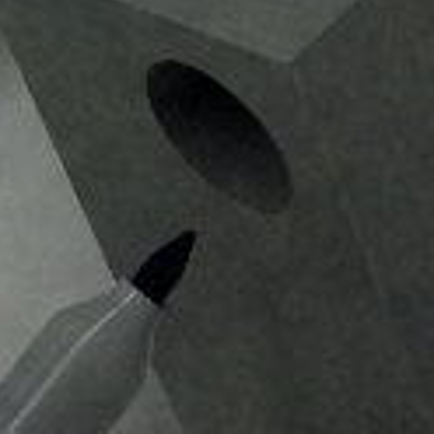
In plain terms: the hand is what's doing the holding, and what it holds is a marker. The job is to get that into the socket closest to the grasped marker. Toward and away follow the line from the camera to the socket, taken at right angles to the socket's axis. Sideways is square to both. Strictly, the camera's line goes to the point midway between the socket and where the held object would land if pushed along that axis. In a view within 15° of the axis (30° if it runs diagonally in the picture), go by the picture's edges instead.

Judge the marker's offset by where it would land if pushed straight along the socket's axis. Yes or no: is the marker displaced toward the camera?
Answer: No

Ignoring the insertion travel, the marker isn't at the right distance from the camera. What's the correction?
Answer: Bring it closer to the camera.

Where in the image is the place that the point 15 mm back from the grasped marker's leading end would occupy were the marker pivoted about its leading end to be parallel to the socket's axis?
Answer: (79, 341)

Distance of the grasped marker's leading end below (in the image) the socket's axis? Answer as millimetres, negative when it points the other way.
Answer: 4.4

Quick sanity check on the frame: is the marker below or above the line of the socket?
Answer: Below

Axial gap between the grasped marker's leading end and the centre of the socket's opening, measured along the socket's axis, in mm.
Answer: 4.4 mm

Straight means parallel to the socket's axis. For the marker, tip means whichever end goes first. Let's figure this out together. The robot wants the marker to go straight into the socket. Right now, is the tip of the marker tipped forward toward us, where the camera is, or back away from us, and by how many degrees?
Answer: Forward toward us, 32 degrees.

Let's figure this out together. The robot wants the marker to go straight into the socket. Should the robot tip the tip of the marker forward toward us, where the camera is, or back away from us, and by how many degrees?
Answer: Back away from us, 32 degrees.

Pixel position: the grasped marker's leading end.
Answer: (194, 230)

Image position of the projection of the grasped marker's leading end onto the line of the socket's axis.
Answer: (184, 169)

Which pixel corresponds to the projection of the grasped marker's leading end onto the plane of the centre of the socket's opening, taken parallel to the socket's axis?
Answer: (226, 199)

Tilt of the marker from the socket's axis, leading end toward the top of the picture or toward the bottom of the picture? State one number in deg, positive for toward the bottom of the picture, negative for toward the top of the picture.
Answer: -8

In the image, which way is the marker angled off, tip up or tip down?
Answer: Tip up

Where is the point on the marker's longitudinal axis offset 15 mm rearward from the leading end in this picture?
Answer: (90, 361)

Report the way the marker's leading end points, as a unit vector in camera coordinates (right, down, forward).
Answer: [0.61, -0.79, -0.09]

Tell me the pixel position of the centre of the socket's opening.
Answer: (218, 137)

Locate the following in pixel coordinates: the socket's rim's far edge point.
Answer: (190, 165)
